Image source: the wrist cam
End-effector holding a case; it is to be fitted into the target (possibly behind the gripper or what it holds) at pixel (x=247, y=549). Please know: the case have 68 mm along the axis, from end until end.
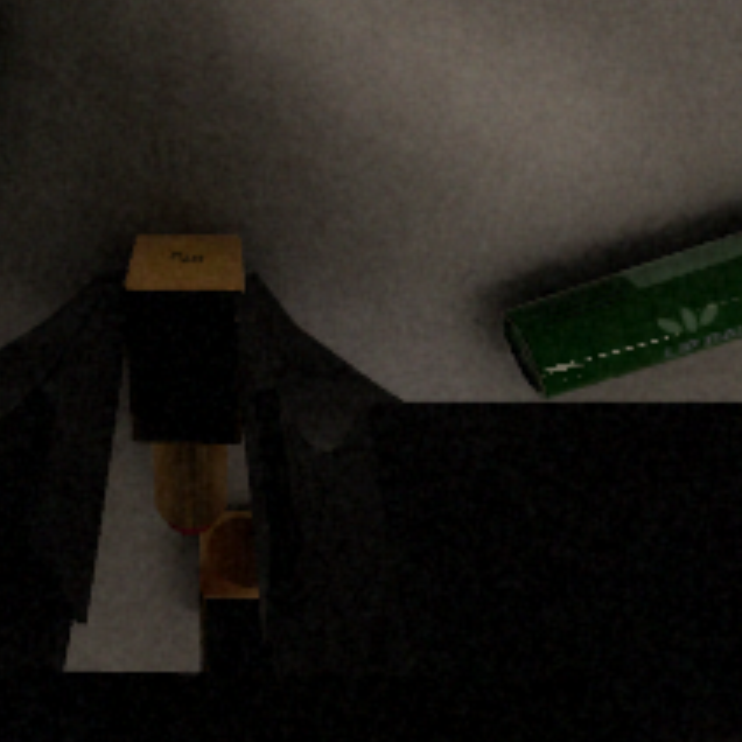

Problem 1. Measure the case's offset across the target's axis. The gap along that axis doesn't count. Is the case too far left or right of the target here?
left

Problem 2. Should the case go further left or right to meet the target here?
right

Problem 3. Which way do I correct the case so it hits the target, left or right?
right
